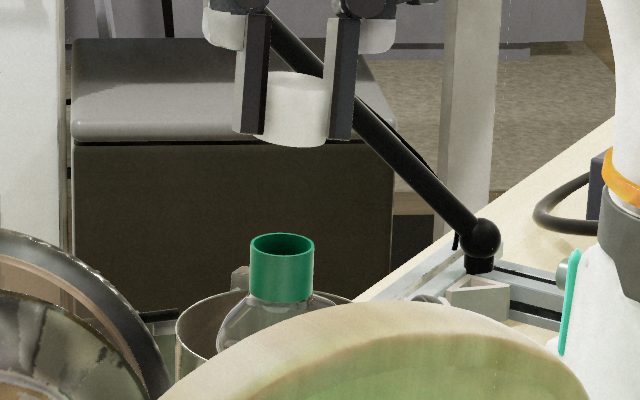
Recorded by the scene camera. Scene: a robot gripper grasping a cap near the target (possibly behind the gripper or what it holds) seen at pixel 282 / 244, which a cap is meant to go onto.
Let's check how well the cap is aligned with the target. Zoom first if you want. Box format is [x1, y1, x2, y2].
[170, 60, 430, 320]
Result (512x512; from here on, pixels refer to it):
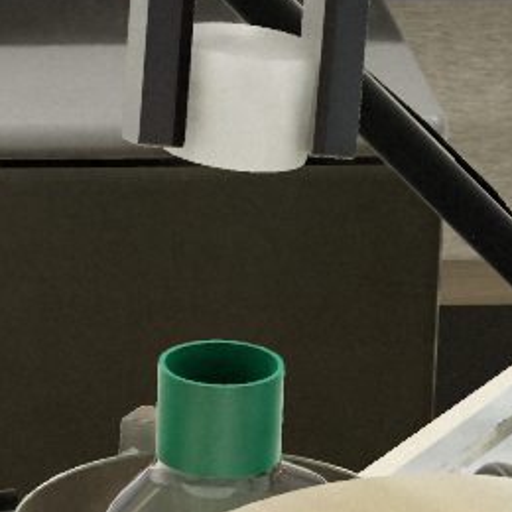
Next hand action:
Swing the cap's back end 6.0° left and 3.7° closer to the camera, pivoting on its bottom. Shift the cap 0.9 mm left and 3.0 mm closer to the camera. Then slide it straight on.
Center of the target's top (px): (221, 362)
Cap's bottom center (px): (232, 151)
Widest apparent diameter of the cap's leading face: 148 px
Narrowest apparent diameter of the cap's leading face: 37 px
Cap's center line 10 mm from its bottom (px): (241, 89)
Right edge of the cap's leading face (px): (306, 160)
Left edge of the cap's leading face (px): (159, 141)
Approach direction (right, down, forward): [-0.03, 0.94, 0.35]
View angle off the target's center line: 68.2°
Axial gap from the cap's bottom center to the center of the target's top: 34.8 mm
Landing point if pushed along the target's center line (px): (227, 356)
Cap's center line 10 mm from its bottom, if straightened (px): (234, 90)
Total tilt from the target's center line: 7.1°
